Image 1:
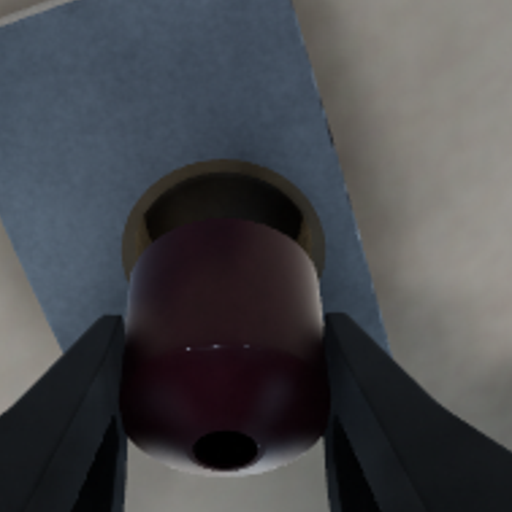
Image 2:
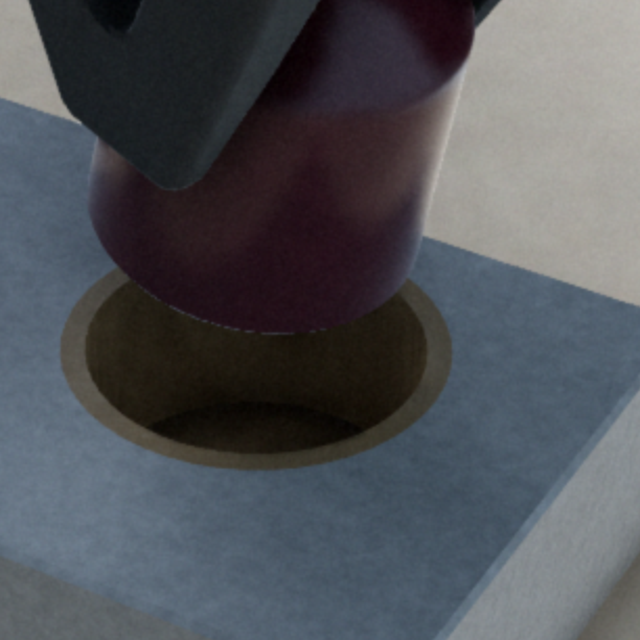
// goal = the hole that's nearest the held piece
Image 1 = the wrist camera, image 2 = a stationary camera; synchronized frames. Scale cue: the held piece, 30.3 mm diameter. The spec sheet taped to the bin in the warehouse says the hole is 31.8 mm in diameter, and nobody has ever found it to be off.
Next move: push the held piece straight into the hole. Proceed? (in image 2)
No. Swing the held piece's back end 9° left and 9° farther from the camera, pivoting on its leading end. Then guide it straight in.
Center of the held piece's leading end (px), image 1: (223,292)
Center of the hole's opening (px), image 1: (223,255)
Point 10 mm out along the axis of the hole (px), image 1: (223,281)
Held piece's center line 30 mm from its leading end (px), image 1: (225,440)
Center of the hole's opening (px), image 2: (256,346)
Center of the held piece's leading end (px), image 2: (253,213)
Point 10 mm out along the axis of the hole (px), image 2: (257,258)
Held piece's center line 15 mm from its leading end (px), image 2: (282,89)
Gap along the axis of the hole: 14.6 mm
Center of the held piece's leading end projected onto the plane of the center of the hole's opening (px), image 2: (252,342)
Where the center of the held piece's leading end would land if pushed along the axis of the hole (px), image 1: (223,252)
